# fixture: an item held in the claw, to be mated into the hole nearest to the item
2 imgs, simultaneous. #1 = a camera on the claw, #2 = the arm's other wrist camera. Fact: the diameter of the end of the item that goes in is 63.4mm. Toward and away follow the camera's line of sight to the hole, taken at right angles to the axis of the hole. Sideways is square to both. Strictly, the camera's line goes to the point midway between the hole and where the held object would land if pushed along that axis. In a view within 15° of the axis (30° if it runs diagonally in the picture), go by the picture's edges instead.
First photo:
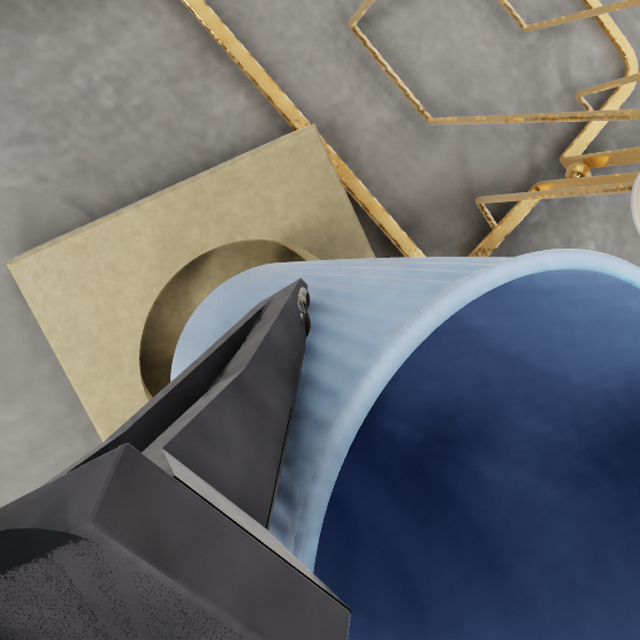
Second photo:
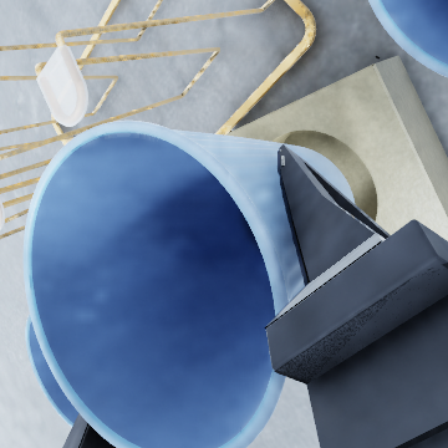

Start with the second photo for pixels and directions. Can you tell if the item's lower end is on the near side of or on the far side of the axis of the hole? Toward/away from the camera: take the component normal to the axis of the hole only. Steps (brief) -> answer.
The second photo: leading end at [293, 207], hole at [310, 194]
The first photo: leading end at [276, 367], hole at [256, 350]
Let g be the gap along the axis, d the offset away from the second photo's camera, and s the offset downward in the second photo
s ≈ -0.2 mm
In the second photo it looks 9.8 mm out along the axis: 0.52 g + 0.85 d = 9.8
In the first photo it looks 6.9 mm out along the axis: 0.26 g - 0.97 d - 0.02 s = 6.9
Solving: g = 21.2 mm, d = -1.4 mm
Answer: Near side
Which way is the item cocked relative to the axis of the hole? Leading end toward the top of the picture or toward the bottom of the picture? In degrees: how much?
5° down
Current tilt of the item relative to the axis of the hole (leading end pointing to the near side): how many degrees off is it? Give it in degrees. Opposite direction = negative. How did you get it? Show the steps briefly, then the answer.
If it were straight, the item would be seen about 34° from end-on
It's seen about 25° from end-on
Its rear end leans 34 - 25 = 9° to the near side, so its leading end points to the far side
Answer: -9
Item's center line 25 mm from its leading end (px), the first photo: [316, 392]
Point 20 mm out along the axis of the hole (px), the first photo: [270, 363]
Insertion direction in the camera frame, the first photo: [-0.36, -0.01, 0.93]
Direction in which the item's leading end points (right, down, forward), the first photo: [-0.52, -0.06, 0.85]
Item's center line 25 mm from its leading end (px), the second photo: [270, 219]
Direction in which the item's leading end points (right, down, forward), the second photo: [0.52, -0.03, 0.86]
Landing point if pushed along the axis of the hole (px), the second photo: [312, 192]
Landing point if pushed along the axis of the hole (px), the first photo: [260, 353]
